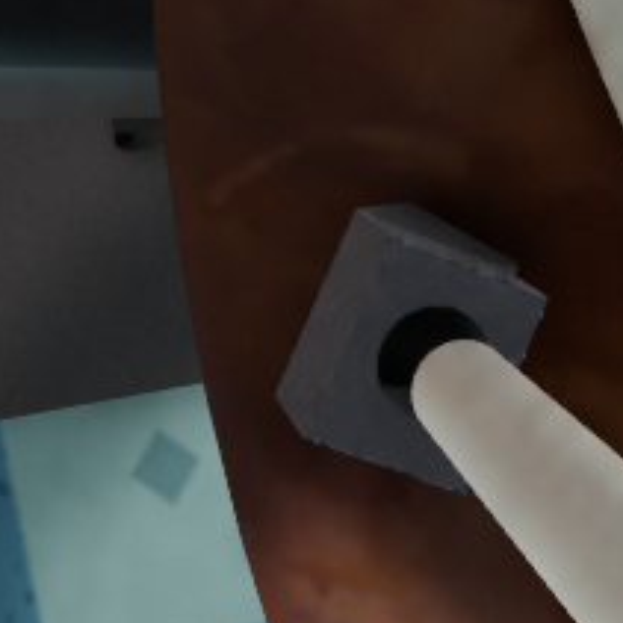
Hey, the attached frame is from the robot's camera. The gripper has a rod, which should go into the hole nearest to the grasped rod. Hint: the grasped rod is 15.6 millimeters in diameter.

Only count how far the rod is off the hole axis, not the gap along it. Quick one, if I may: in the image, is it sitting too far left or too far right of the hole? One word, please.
left
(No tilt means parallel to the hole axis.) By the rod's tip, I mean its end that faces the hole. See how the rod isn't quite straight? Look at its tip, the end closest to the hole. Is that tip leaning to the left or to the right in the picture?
Right
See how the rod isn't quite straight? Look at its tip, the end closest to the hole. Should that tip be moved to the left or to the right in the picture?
Left
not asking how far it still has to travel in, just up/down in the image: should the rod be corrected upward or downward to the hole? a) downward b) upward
a
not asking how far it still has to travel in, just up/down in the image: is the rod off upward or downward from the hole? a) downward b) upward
b
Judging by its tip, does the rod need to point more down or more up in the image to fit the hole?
up
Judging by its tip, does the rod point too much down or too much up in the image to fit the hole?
down
